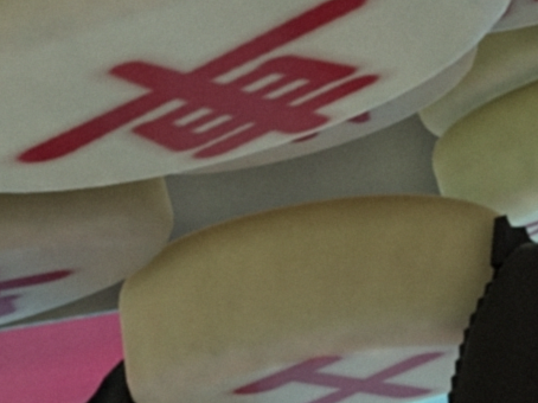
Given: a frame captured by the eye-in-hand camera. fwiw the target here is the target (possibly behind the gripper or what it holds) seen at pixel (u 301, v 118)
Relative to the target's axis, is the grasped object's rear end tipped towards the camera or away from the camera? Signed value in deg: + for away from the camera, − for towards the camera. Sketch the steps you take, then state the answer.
If it were straight, the grasped object would be seen about 81° from end-on
It's seen about 75° from end-on
Its rear end leans 81 - 75 = 6° towards the camera, so its leading end points away from the camera
Answer: -6

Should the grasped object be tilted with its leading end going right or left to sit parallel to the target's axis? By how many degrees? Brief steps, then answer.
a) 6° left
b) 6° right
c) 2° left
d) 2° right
Leading end at (315, 252)
10 mm back along its center line: (340, 402)
If it were straight, that would be at (357, 400)
The difference has a component of 16.8 px left
At about 15.59 px/mm, that's 16.8 / 15.59 = 1.1 mm
Its rear end leans asin(1.1 / 10) = 6° that way, so its leading end points right
Answer: a

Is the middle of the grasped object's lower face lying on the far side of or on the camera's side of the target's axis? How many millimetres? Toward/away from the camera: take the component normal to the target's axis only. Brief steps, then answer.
Leading end at (315, 252), target at (301, 118)
Gap along the axis ≈ 9.8 mm
Pushed straight on, it lands at (276, 114)
Its miss has a component of 10.3 px towards the camera
Scale that way ≈ 3.59 px/mm
Offset = 10.3 / 3.59 = 2.9 mm
Answer: camera's side, 2.9 mm
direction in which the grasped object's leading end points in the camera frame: [-0.14, -0.92, 0.36]
